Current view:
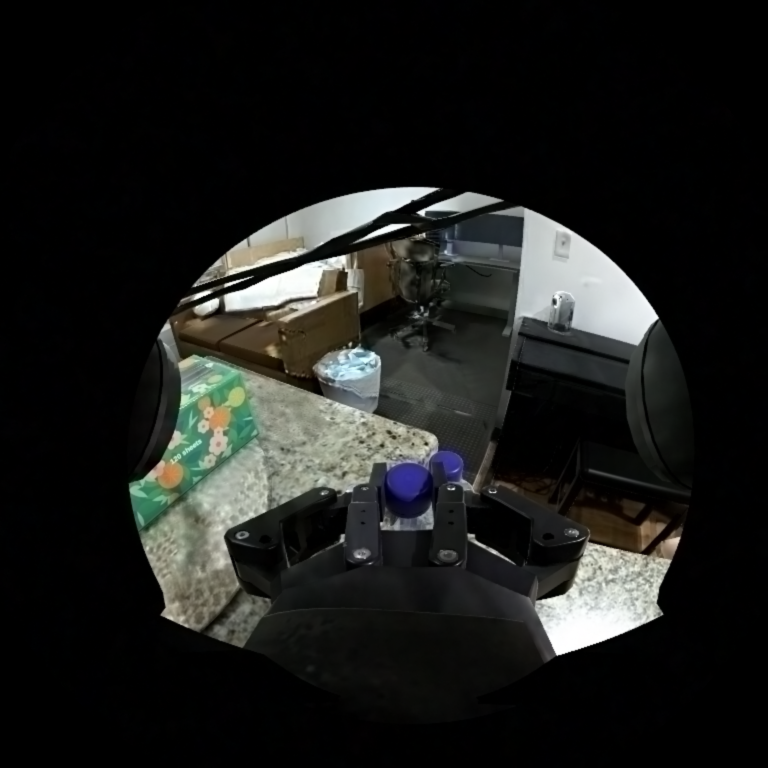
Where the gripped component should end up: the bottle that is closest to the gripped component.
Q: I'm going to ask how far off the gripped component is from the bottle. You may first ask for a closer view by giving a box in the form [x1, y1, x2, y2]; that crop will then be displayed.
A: [350, 470, 470, 590]
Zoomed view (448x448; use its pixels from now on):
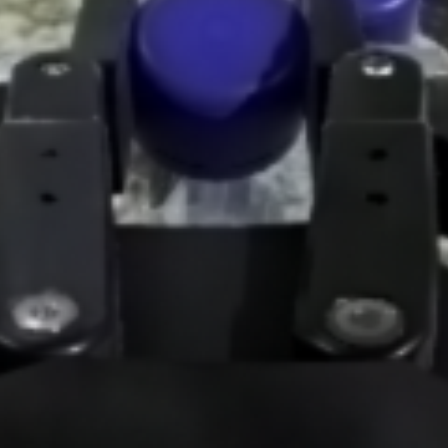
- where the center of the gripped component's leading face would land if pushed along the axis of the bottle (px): (210, 207)
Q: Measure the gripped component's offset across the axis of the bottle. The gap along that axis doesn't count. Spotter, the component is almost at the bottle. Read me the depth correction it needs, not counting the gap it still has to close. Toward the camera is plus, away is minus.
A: +2.7 mm
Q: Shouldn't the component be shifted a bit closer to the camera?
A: Yes
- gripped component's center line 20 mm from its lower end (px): (219, 32)
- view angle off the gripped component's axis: 37°
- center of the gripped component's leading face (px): (215, 110)
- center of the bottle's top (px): (221, 220)
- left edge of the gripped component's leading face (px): (127, 105)
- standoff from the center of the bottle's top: 0.0308 m
